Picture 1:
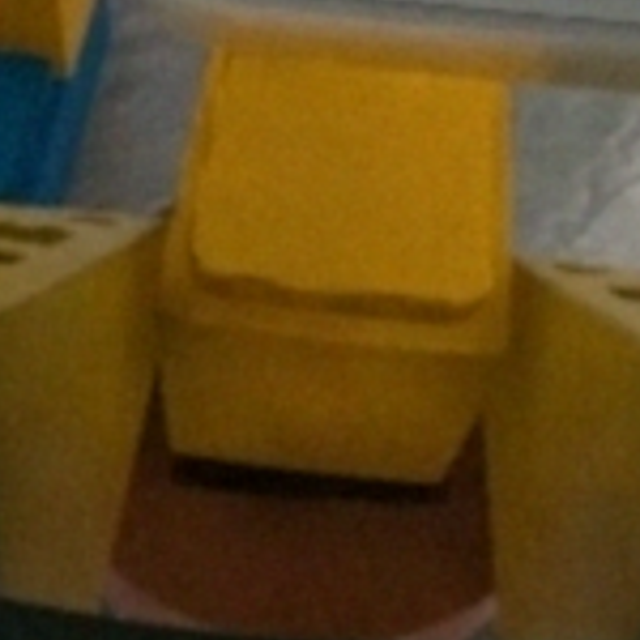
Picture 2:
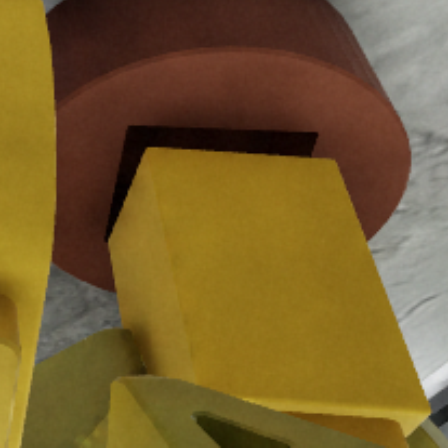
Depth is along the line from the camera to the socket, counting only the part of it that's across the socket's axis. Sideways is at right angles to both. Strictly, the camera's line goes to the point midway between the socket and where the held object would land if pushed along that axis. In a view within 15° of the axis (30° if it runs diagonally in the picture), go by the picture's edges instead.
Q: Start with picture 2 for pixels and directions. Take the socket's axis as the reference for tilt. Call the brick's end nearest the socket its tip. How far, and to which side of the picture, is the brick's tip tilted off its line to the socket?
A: 2.2° to the right
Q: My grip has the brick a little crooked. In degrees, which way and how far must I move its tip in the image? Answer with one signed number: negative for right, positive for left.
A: 2.2°
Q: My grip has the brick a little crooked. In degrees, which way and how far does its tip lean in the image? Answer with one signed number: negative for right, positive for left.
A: -2.2°
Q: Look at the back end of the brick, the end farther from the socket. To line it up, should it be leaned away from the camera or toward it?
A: Toward it
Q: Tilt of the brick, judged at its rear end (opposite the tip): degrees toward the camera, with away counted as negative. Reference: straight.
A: -6.6°
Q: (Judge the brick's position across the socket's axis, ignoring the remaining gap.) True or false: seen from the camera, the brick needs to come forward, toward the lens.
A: False
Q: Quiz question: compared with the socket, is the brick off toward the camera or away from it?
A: Toward it
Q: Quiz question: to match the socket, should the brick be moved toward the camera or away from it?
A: Away from it
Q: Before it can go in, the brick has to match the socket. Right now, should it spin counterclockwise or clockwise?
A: counterclockwise
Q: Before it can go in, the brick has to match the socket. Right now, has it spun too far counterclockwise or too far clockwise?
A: clockwise
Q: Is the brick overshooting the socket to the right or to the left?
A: right
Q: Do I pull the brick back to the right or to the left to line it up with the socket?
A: left
